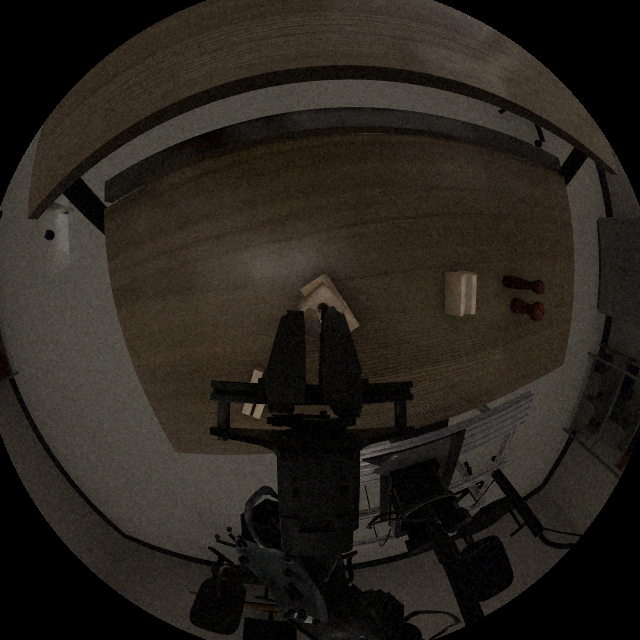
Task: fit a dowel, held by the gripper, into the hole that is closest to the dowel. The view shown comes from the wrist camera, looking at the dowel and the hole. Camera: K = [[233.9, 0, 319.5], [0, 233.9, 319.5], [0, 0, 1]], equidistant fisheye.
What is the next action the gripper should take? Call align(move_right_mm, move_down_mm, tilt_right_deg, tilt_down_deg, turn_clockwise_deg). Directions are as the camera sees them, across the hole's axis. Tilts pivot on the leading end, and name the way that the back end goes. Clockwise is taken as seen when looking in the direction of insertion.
align(10.5, 1.9, -1, 4, 0)
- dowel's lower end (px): (310, 314)
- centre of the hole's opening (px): (322, 308)
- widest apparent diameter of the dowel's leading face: 13 px
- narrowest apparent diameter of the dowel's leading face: 13 px
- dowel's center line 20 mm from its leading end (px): (311, 319)
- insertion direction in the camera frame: [-0.05, -0.25, 0.97]
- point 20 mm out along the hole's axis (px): (324, 313)
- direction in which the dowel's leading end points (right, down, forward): [-0.06, -0.17, 0.98]
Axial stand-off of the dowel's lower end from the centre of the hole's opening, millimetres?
Unclear when looking along the axis: about 17 to 37 mm. A look from the side would help.
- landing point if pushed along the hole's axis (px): (310, 306)
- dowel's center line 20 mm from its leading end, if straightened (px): (310, 321)
